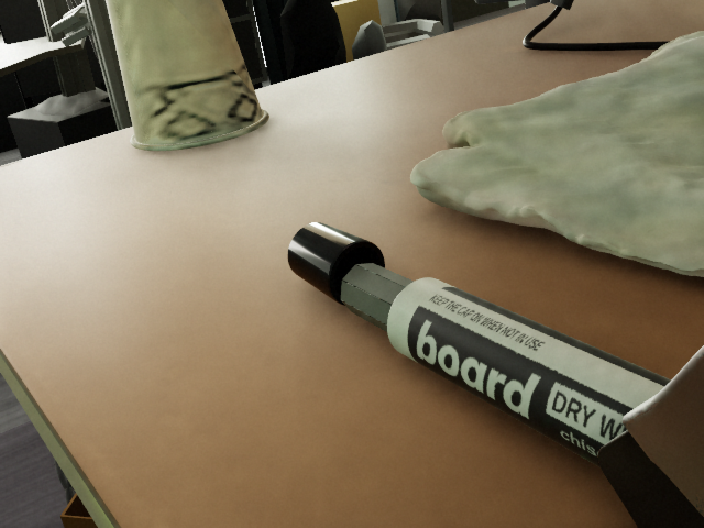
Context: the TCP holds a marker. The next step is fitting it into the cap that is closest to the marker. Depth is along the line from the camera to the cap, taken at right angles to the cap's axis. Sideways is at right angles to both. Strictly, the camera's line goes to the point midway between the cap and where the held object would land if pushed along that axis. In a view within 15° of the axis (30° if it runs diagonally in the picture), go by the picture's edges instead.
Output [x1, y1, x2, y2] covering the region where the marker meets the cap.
[280, 200, 460, 380]
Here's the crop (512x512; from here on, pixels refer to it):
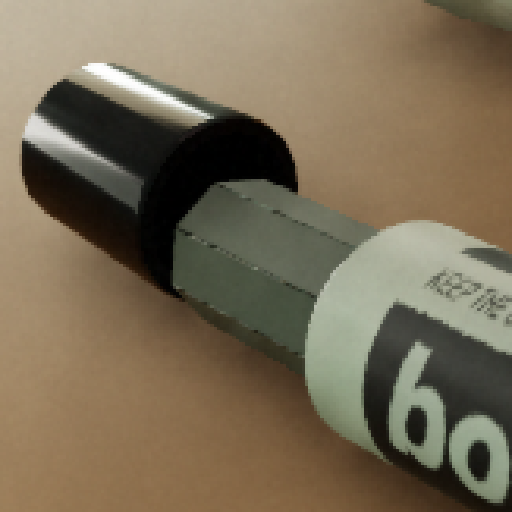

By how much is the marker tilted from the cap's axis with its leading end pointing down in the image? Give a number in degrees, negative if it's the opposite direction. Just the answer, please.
1

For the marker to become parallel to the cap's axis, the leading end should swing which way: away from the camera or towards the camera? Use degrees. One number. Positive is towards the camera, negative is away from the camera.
1

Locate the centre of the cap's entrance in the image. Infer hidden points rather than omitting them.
[221, 211]

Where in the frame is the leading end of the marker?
[234, 250]

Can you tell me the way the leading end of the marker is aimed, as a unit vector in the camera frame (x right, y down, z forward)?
[-0.51, -0.23, 0.83]

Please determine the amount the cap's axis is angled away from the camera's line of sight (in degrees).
36 degrees

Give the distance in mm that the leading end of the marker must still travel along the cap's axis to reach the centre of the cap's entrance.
3.3 mm

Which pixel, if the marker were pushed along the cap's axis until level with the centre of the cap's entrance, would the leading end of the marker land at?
[215, 239]

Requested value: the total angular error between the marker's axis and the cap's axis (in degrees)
2 degrees
